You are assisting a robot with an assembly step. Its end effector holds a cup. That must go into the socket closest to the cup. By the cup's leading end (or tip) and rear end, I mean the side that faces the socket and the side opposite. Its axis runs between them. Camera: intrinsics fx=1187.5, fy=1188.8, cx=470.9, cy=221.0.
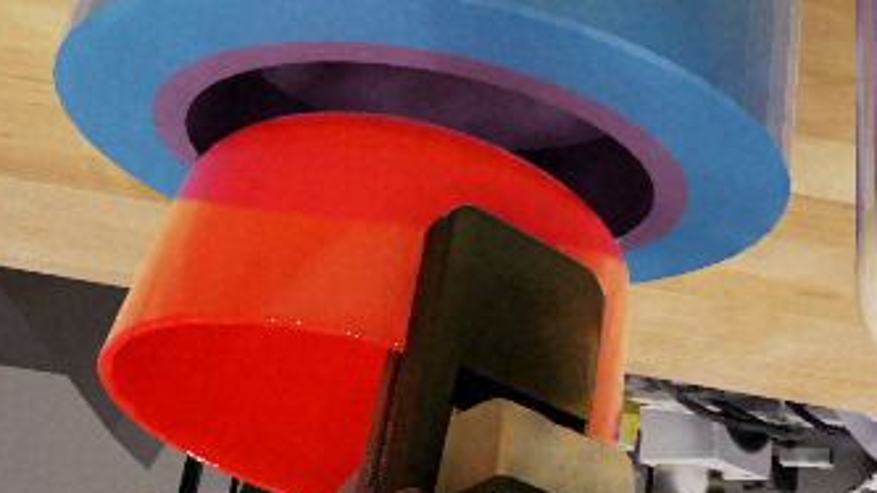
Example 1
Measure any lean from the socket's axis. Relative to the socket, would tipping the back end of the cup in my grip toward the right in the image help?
Yes
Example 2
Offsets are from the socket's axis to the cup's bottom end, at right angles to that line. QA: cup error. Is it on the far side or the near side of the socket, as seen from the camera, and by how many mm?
Far side, 3 mm
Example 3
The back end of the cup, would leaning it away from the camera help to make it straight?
Yes
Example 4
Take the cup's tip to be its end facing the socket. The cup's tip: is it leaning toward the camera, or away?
away
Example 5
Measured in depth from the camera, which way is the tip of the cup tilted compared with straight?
Away from the camera
